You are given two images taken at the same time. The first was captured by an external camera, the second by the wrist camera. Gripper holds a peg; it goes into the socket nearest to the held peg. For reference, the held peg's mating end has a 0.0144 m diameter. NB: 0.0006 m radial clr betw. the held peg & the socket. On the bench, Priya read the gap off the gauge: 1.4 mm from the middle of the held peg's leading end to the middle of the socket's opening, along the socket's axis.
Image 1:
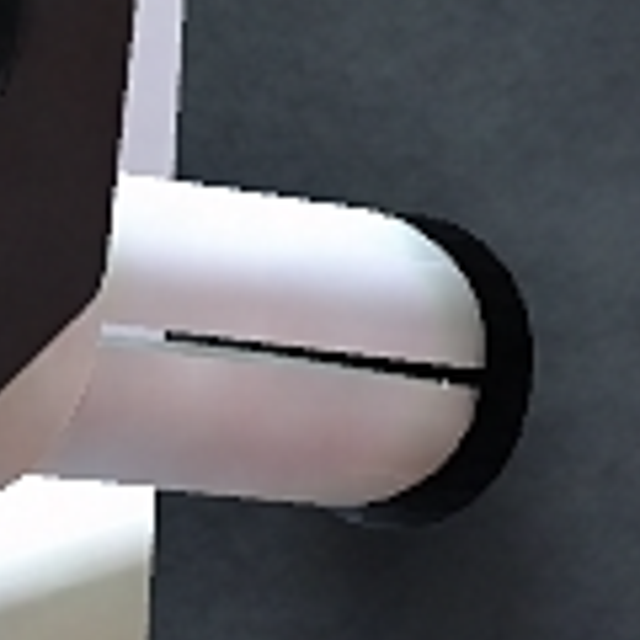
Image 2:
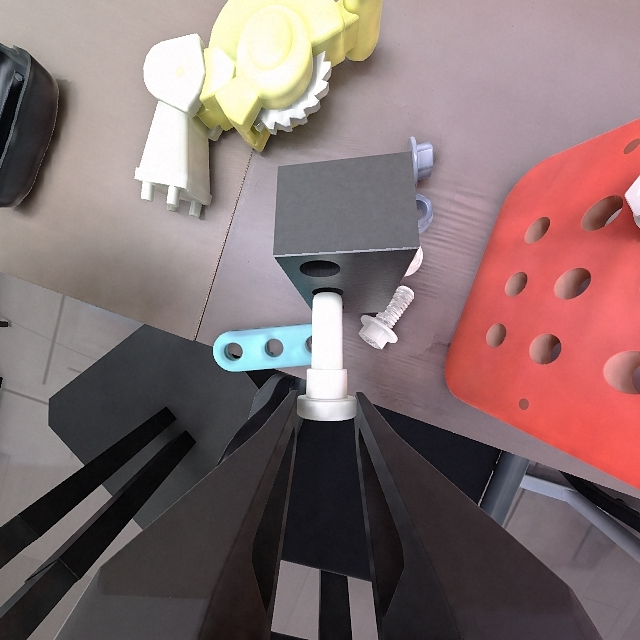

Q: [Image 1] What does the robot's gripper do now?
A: It's lined up and straight, so guide it straight in.
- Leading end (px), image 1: (381, 362)
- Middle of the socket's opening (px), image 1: (398, 372)
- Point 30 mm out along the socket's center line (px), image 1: (38, 321)
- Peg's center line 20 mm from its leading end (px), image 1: (142, 333)
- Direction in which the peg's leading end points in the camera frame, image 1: [0.58, 0.05, 0.81]
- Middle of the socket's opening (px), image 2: (327, 292)
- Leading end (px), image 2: (327, 295)
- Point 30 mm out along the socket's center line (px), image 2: (327, 353)
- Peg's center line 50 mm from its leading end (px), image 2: (326, 401)
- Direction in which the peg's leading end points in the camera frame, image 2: [0.01, -0.98, 0.19]
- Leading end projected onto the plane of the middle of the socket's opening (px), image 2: (327, 292)
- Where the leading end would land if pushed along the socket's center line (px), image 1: (397, 364)

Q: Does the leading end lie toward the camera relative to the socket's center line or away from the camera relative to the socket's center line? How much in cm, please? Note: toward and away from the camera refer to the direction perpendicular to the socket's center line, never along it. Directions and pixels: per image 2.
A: Toward, 0.04 cm
